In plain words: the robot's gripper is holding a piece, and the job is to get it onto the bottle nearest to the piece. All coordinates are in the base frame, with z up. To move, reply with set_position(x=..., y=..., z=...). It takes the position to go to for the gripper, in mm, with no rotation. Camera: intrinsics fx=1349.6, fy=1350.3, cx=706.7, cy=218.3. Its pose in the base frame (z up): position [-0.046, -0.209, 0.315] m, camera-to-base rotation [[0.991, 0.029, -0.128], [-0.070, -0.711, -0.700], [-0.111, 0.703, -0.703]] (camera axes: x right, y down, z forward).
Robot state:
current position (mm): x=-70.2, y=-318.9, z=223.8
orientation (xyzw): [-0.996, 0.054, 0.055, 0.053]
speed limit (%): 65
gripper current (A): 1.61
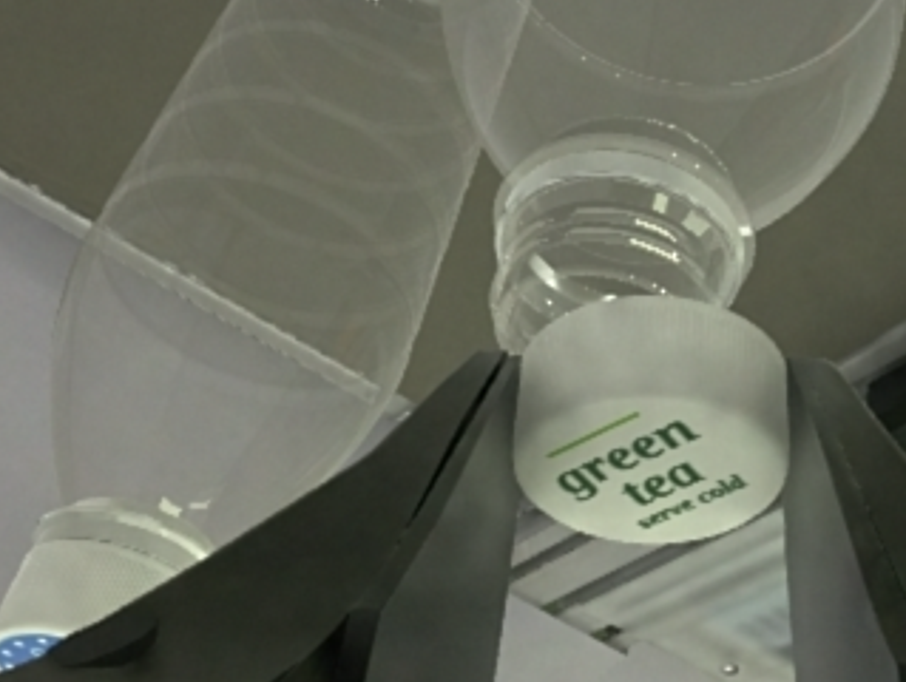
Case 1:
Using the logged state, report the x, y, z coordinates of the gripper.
x=-70.2, y=-318.9, z=223.8
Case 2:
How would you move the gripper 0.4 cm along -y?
set_position(x=-70.2, y=-322.9, z=223.8)
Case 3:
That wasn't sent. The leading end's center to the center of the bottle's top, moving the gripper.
set_position(x=-76.4, y=-315.9, z=220.7)
